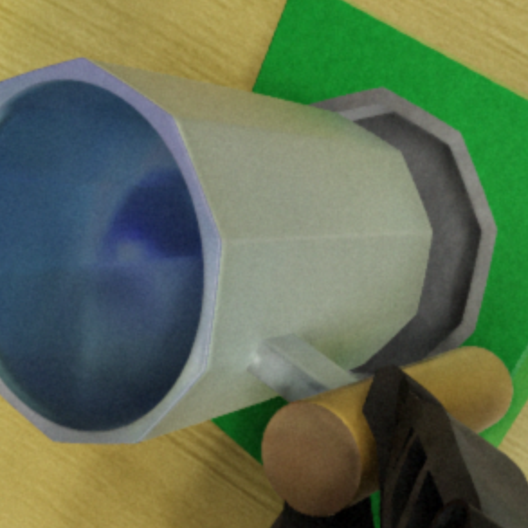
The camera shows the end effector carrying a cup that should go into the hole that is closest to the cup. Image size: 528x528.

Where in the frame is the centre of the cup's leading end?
(316, 245)
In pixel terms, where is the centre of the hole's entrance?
(353, 247)
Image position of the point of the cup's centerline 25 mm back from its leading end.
(272, 248)
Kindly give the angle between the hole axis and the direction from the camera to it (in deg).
33 degrees
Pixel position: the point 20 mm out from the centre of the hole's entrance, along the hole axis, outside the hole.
(317, 247)
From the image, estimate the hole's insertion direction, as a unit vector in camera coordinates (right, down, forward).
[0.54, -0.13, 0.83]
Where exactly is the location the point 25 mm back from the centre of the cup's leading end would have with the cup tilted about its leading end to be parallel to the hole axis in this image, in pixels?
(267, 245)
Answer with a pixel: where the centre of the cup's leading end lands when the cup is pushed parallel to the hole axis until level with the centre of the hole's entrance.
(324, 245)
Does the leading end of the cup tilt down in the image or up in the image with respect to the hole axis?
up
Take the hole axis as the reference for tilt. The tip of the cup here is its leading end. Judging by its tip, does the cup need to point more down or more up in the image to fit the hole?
down
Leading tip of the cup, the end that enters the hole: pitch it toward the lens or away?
Toward the lens
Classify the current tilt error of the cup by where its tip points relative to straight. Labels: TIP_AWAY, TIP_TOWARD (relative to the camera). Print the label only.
TIP_AWAY
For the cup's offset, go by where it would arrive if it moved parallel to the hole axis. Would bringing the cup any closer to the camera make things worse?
No
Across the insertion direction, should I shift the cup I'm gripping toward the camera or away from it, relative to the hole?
I should shift it toward the camera.
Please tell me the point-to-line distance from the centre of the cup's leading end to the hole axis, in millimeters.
11.2 mm
